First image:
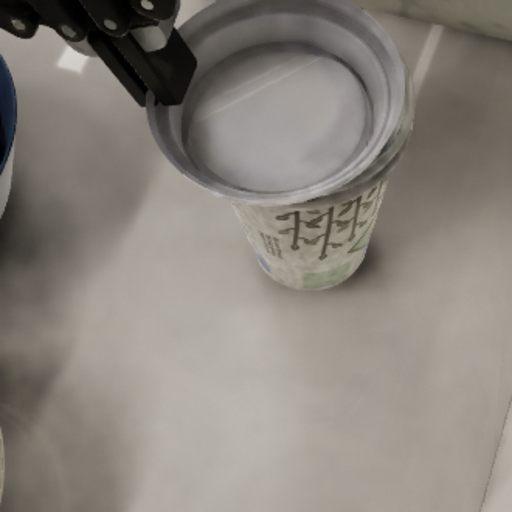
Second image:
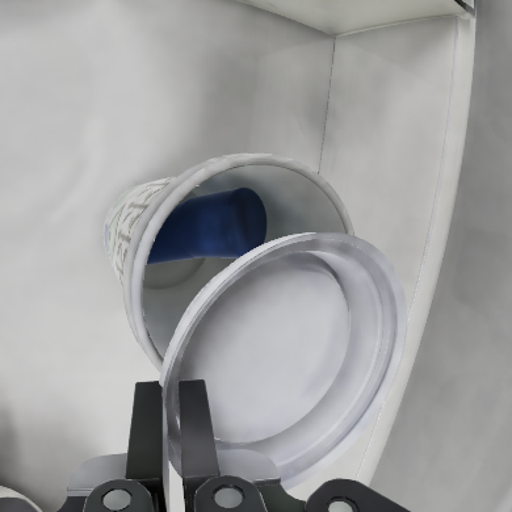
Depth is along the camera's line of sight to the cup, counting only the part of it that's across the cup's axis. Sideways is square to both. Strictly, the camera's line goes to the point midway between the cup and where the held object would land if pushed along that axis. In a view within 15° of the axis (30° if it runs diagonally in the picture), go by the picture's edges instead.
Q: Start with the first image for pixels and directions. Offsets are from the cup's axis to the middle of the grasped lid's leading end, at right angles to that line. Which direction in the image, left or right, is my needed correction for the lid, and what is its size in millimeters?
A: Right, 10 mm
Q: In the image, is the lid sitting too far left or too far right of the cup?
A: Left
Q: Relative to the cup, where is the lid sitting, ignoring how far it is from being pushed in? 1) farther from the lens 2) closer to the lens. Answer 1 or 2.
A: 2
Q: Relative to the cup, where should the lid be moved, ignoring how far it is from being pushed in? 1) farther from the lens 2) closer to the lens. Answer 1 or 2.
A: 1
